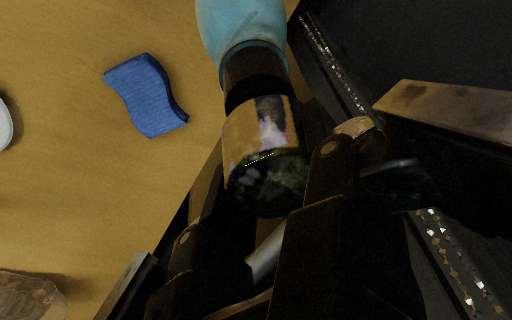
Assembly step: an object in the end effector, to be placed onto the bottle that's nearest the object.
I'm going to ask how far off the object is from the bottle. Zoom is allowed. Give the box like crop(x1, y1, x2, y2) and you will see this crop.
crop(160, 60, 360, 260)
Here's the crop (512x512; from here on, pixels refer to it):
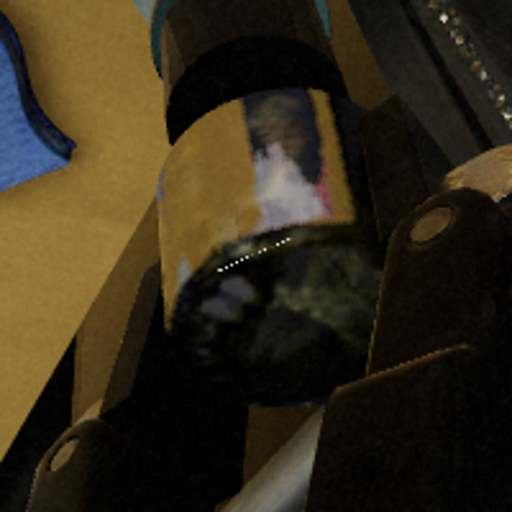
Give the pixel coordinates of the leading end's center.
(278, 188)
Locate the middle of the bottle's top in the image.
(258, 119)
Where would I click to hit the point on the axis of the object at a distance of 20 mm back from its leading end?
(298, 281)
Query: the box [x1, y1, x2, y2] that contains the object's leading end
[157, 87, 397, 268]
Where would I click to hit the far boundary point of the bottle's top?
(274, 190)
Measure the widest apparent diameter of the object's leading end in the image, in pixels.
244
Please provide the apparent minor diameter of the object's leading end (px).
178
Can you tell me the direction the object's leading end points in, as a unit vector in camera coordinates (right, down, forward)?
[-0.12, -0.73, 0.67]
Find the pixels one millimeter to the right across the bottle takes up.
5.5
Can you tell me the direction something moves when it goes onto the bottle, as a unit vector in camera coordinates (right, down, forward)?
[-0.11, -0.69, 0.72]
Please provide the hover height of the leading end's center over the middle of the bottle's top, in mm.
20.9
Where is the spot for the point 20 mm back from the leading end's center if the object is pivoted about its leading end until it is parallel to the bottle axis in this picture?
(298, 275)
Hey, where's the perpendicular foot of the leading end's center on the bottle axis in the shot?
(274, 192)
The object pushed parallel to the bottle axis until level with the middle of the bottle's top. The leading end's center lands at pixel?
(261, 115)
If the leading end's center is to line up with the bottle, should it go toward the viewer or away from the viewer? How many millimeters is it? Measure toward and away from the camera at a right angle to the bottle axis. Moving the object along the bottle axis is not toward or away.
0.7 mm away
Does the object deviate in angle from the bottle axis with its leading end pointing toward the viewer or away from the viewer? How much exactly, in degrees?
3° toward
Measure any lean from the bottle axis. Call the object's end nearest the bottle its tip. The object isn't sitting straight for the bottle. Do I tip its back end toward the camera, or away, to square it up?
Toward
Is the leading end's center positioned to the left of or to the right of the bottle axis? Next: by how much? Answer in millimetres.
0.7 mm right
